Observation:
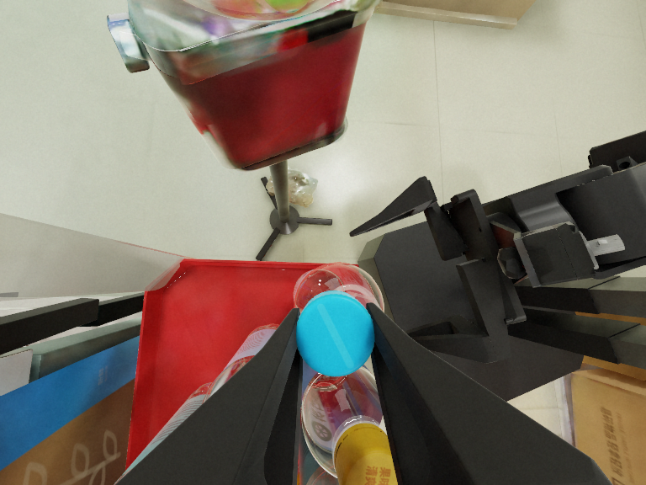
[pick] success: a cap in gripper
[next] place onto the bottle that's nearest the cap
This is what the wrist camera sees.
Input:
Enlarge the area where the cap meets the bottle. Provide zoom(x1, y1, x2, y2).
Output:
zoom(240, 220, 430, 410)
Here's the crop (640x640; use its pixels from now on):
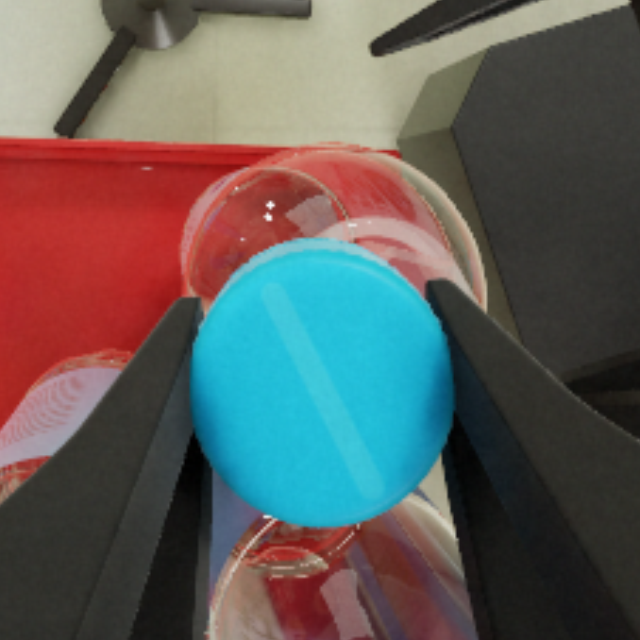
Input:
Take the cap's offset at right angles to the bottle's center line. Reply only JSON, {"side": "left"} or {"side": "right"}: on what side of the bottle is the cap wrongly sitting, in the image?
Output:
{"side": "left"}
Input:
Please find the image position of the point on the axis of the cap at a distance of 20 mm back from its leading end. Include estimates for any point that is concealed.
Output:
[321, 388]
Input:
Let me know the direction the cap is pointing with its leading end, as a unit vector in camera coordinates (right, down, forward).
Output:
[0.02, 0.14, 0.99]
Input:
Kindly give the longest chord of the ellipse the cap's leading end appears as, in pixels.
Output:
238 px
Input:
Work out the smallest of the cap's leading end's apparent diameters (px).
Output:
229 px
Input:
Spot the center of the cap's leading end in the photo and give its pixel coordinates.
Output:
[317, 354]
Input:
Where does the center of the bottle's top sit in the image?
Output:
[405, 335]
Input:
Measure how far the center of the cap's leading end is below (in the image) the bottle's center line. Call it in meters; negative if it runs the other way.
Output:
0.0011
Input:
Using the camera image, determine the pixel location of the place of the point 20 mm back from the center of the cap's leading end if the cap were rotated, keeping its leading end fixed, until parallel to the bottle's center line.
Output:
[347, 387]
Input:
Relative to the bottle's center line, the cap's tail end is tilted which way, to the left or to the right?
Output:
Left
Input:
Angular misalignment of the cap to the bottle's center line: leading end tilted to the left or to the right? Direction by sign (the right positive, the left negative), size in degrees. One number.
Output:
8
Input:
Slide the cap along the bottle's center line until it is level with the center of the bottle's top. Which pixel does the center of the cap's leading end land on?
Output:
[309, 345]
